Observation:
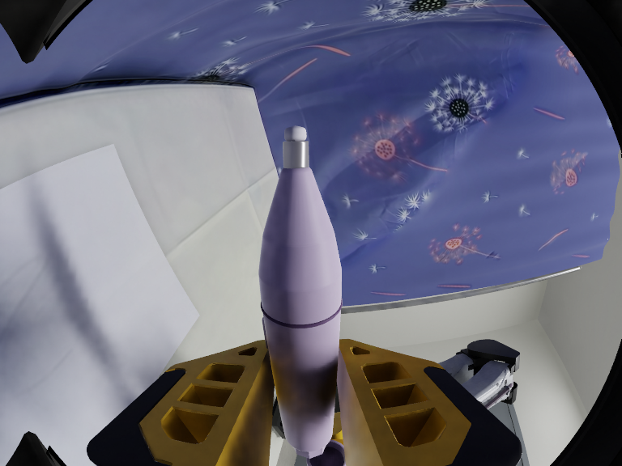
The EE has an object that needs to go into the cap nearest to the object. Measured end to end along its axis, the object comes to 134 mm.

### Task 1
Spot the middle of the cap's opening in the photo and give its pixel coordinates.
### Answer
(327, 457)
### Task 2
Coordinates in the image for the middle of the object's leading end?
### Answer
(309, 444)
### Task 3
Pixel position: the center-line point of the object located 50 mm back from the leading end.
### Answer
(305, 388)
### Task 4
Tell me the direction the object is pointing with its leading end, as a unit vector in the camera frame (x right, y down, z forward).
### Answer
[0.02, 0.94, 0.35]
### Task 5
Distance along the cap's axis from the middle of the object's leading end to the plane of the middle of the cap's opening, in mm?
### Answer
Unclear from nearly end-on: roughly 0 to 10 mm. A side view would settle it.
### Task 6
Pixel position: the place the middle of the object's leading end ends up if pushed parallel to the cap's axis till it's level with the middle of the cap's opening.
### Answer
(309, 447)
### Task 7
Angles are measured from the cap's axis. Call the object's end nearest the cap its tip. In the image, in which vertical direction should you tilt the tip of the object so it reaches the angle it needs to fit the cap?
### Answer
Up
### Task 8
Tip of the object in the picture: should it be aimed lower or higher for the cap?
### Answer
higher
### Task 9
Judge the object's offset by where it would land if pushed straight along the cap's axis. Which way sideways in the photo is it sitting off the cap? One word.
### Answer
left
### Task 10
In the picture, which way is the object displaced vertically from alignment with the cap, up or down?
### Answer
Up
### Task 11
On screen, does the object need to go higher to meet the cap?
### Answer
No
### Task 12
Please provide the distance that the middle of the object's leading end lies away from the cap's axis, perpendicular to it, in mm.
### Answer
10.8 mm
